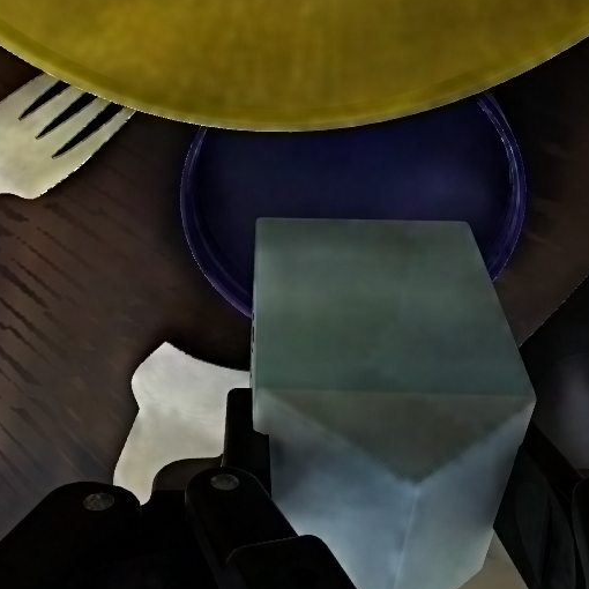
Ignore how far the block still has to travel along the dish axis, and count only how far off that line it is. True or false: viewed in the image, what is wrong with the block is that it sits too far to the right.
True

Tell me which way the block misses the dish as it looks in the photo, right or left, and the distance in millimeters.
Right, 2.0 millimeters

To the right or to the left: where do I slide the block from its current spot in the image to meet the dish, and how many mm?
To the left, 2.0 mm

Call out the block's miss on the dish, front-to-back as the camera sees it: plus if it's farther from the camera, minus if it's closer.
+8.4 mm

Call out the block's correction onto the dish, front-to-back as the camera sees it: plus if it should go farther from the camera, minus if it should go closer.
-8.4 mm

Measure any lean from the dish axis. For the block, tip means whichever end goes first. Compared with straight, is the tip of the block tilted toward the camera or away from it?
The tip is tilted 2° toward the camera.

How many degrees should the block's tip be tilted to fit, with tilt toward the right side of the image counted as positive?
6°
